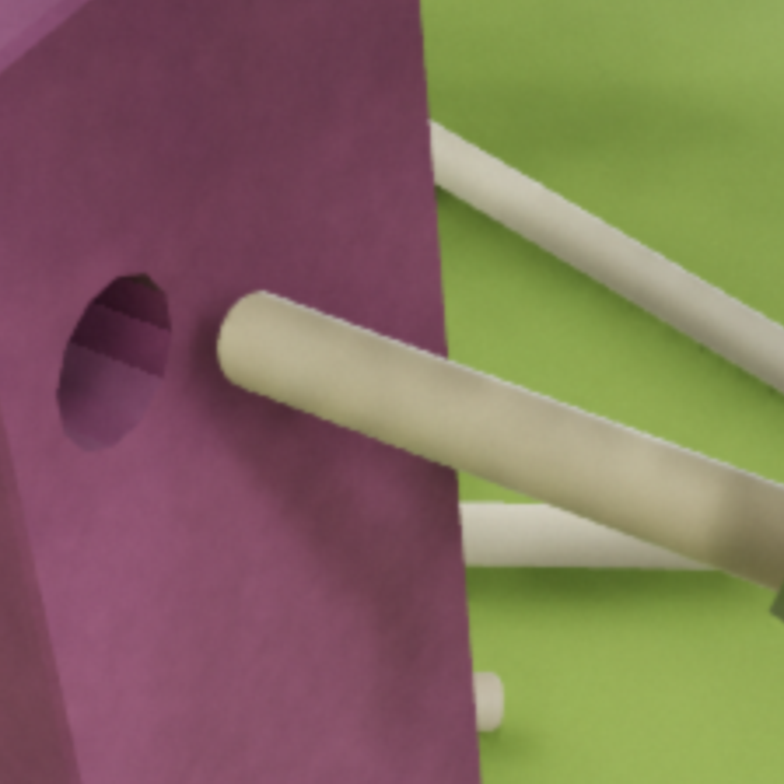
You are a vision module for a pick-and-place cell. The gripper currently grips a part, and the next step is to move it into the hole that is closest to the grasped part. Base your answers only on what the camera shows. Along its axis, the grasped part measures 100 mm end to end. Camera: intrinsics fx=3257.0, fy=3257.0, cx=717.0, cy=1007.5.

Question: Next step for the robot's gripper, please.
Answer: Move the part 3.1 mm down in the image and 2.2 mm toward the camera. Then slide it straight in.

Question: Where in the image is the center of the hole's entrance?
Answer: [115, 363]

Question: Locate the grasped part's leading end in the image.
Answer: [239, 334]

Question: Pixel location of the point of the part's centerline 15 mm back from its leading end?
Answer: [535, 446]

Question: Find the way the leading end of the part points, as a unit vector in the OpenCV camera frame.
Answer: [-0.88, -0.38, 0.30]

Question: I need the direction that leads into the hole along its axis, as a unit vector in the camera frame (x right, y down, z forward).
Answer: [-0.87, -0.38, 0.32]

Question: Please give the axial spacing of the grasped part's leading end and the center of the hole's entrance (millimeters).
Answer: 4.0

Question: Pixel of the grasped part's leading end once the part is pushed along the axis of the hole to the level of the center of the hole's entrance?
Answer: [165, 305]

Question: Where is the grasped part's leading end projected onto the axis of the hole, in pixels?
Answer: [190, 393]

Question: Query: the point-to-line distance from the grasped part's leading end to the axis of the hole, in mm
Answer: 3.8
